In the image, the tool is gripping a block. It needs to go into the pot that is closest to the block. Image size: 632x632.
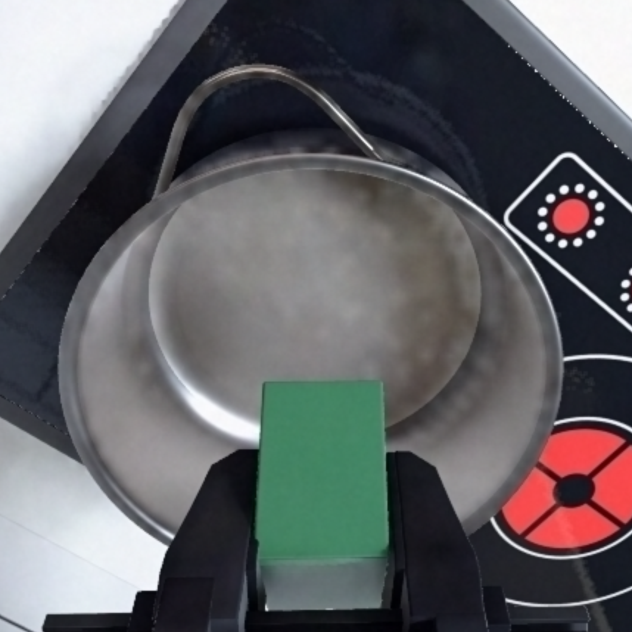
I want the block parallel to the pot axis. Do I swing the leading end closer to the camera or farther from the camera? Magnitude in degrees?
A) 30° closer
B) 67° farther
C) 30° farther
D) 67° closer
C

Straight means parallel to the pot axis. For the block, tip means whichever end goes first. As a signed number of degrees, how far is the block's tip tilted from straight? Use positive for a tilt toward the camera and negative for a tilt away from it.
+30°

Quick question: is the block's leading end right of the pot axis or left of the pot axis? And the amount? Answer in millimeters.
right, 1.8 mm

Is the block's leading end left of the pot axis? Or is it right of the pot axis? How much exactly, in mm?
right, 1.8 mm

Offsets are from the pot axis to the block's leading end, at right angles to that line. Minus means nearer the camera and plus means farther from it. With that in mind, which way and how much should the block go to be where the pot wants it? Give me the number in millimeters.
+0.7 mm

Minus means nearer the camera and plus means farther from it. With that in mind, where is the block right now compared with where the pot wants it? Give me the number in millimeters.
-0.7 mm

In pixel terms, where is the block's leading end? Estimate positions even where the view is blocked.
(324, 419)

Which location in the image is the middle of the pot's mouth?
(316, 396)

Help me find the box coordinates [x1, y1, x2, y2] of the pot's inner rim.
[70, 167, 552, 576]

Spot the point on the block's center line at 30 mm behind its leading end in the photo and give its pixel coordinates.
(323, 549)

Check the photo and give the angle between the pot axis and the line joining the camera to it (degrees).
33°

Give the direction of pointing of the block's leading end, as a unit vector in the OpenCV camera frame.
[-0.03, -0.82, 0.57]

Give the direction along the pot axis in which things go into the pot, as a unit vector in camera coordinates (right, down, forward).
[-0.06, -0.42, 0.90]

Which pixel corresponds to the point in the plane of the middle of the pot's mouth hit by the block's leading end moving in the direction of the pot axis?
(324, 393)
